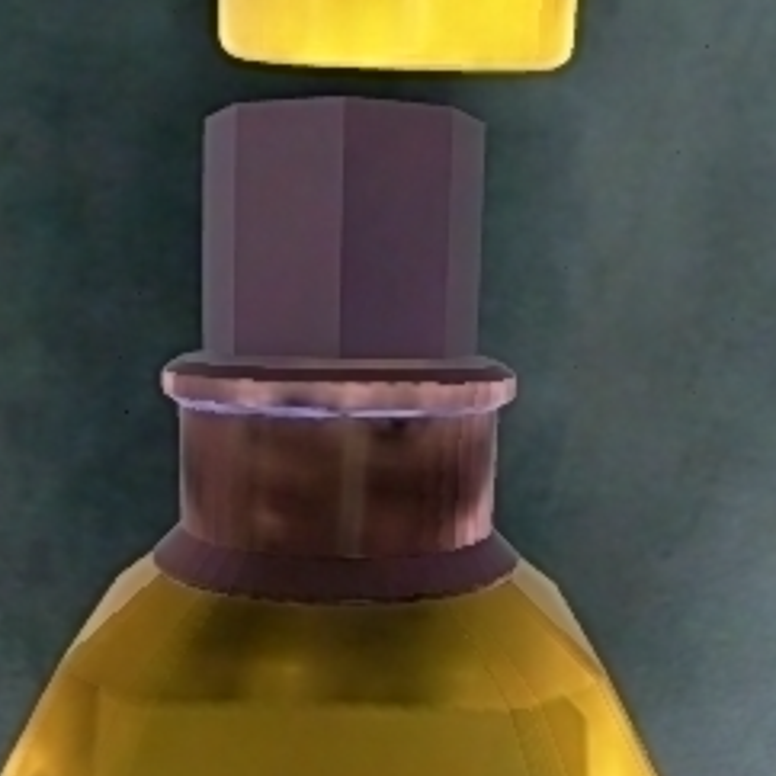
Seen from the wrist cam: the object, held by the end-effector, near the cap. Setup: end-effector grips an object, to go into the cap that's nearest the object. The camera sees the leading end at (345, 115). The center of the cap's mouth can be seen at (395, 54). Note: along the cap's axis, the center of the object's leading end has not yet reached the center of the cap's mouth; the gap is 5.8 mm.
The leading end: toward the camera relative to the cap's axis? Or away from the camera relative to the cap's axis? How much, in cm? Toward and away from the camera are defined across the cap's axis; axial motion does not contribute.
Can't tell exactly from this view: probably between 0.40 cm toward and 1.00 cm away. A closer look or another angle would help.
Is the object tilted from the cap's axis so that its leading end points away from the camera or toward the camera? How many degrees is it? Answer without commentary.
away, 15°
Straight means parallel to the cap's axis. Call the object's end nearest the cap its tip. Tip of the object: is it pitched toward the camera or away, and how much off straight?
Away, 15°
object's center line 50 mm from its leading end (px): (334, 638)
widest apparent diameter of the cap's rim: 303 px
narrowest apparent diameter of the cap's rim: 25 px
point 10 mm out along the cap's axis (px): (392, 161)
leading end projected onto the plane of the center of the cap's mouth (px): (346, 53)
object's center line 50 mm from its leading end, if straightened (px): (338, 584)
